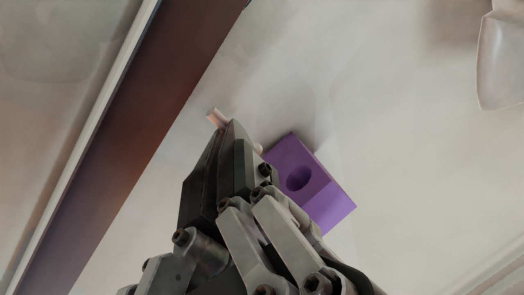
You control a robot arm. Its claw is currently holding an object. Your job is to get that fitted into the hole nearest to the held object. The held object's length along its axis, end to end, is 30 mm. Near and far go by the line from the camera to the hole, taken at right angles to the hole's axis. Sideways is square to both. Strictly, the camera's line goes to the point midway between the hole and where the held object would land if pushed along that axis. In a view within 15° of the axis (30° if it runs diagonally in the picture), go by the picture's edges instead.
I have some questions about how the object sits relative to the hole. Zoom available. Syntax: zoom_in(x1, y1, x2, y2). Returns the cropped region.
zoom_in(200, 100, 350, 250)
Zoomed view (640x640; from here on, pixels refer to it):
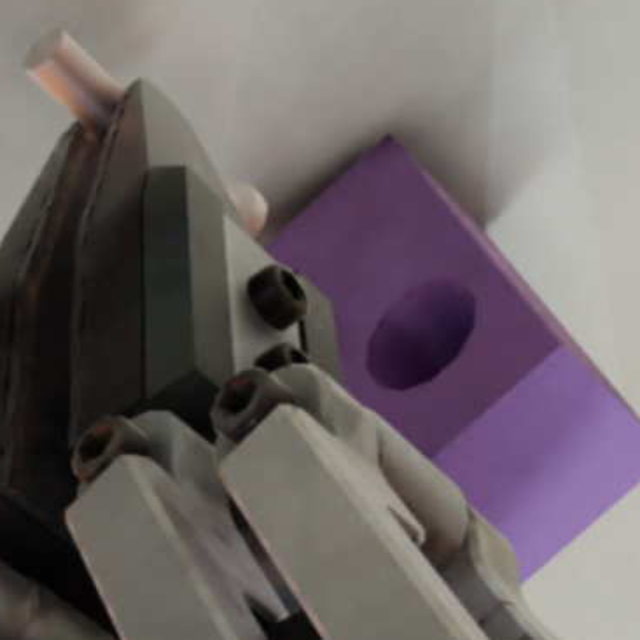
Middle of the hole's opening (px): (419, 333)
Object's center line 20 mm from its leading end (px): (109, 113)
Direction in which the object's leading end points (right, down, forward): [0.62, 0.61, 0.49]
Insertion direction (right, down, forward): [0.62, 0.58, 0.53]
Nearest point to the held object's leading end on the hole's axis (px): (261, 182)
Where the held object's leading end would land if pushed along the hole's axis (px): (393, 379)
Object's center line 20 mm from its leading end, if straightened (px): (109, 118)

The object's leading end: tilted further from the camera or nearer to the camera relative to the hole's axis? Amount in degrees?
3 degrees nearer

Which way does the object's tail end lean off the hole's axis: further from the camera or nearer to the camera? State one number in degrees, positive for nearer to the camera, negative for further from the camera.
-3

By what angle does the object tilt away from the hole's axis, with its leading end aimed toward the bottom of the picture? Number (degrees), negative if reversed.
+1

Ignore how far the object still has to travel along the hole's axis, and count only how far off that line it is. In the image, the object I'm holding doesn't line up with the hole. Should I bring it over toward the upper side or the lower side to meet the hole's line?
upper

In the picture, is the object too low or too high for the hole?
It's too low in the picture.
